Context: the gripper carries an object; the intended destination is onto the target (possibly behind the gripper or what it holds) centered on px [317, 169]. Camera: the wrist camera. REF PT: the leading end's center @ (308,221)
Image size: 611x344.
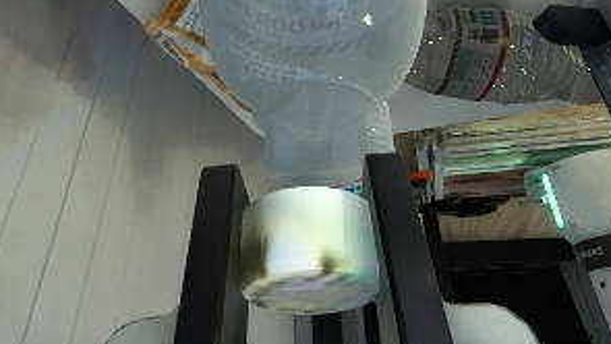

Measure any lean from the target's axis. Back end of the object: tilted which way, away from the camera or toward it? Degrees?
Toward the camera, 12°
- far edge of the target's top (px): (317,187)
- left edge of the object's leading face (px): (241,223)
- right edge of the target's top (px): (372,168)
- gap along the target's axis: 12 mm
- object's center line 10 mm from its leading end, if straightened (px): (309,274)
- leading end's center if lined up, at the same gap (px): (319,223)
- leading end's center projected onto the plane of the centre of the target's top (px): (307,167)
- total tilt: 12°
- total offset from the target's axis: 3 mm
